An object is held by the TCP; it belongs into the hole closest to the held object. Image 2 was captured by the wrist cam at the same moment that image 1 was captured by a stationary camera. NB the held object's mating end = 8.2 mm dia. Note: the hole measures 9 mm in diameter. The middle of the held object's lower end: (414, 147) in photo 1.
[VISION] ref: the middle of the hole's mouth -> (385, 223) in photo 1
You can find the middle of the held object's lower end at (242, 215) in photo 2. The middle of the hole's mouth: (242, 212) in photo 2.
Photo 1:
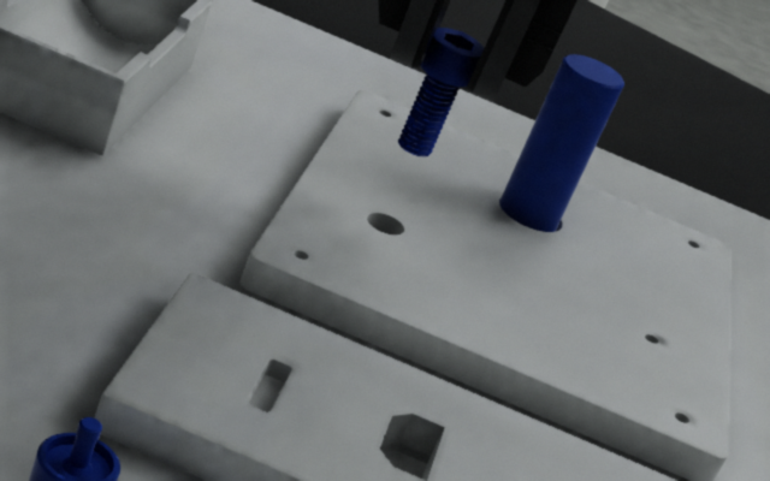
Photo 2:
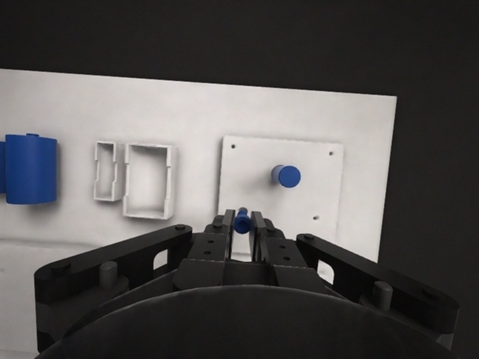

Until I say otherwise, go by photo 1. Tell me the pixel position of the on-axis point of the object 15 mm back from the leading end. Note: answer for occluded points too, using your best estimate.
(437, 92)

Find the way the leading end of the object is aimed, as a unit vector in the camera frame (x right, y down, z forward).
[-0.34, 0.80, 0.49]

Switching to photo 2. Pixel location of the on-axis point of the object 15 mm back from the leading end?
(242, 220)

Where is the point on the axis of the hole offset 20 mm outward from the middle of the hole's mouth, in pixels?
(242, 217)

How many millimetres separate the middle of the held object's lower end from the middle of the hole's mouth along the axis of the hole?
20.1 mm

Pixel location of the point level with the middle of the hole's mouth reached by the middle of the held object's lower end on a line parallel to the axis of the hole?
(242, 210)

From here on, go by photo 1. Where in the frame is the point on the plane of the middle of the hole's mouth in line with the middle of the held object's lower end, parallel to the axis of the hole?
(384, 219)

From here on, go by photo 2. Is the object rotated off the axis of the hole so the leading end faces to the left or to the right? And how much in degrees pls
left, 1°

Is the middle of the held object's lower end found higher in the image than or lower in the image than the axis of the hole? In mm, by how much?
higher, 1.5 mm

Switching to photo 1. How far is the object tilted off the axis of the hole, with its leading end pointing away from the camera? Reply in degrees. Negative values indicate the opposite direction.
2
